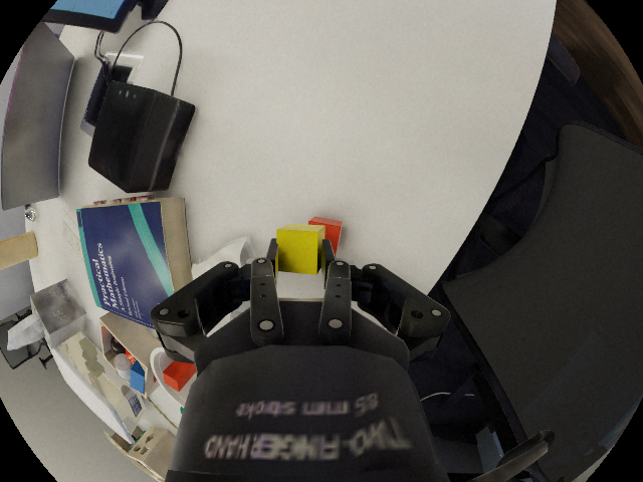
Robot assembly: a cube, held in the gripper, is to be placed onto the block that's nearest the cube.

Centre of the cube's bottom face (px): (306, 243)
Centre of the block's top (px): (321, 239)
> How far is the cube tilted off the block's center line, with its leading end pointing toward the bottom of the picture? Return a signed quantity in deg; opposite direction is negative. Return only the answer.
2
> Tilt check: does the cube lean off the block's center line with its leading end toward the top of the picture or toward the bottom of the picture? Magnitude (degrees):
Down, 2 degrees
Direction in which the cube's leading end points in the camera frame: [0.17, -0.20, 0.97]
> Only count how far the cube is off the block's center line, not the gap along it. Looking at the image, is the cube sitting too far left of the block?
Yes
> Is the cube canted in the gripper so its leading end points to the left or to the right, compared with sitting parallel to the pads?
Right
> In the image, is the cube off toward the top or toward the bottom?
Top
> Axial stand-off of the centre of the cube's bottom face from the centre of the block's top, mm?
Unclear from this far: about 22 to 45 mm. A closer look would settle it.
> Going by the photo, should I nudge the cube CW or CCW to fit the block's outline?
Nudge it 8° CW.
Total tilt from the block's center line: 2 degrees
